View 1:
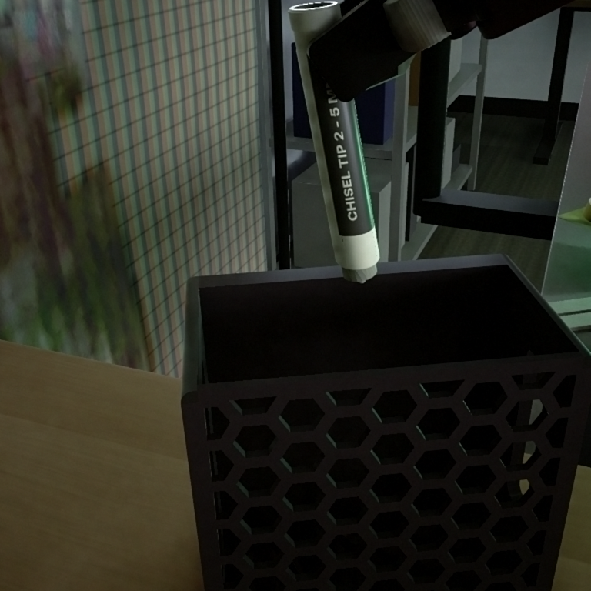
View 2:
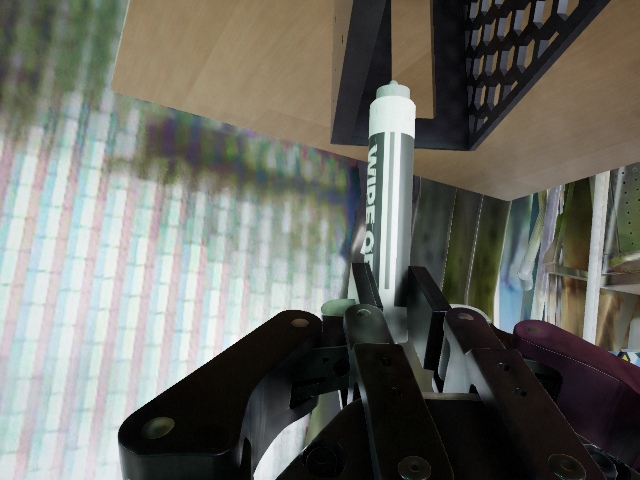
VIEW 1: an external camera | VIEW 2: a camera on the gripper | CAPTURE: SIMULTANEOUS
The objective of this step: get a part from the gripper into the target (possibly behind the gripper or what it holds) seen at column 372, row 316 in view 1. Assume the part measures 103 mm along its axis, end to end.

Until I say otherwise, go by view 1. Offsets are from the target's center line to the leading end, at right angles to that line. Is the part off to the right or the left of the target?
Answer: It's off to the left.

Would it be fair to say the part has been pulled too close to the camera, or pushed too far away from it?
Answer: pushed

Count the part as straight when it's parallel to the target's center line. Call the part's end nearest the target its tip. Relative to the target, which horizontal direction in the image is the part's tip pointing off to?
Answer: Right

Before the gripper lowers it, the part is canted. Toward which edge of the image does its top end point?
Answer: Left
